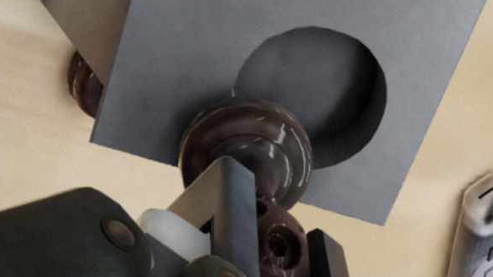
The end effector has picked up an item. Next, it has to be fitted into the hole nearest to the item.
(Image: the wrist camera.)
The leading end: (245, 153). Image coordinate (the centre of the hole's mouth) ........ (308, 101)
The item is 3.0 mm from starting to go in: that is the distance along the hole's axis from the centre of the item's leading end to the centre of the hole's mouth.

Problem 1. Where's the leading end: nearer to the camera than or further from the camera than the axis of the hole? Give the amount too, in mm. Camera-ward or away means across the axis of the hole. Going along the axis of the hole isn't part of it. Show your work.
Leading end at (245, 153), hole at (308, 101)
Gap along the axis ≈ 3.0 mm
Pushed straight in, it lands at (245, 148)
Its miss has a component of 40.2 px further from the camera
Scale that way ≈ 4.2 px/mm
Offset = 40.2 / 4.2 = 9.6 mm
Answer: Further, 9.6 mm

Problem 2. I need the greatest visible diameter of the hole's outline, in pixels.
157 px

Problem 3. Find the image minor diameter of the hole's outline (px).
142 px

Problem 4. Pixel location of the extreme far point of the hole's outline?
(314, 171)

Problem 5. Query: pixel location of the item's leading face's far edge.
(251, 210)

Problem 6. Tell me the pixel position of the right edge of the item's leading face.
(310, 147)

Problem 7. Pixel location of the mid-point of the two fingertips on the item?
(244, 237)

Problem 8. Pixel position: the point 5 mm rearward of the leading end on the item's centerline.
(245, 164)

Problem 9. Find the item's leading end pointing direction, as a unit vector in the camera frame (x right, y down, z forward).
[0.03, -0.46, 0.89]

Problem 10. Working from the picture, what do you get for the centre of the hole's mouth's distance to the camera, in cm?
19.5 cm

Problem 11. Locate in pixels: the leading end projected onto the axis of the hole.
(309, 106)

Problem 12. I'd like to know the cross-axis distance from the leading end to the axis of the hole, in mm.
17.6 mm
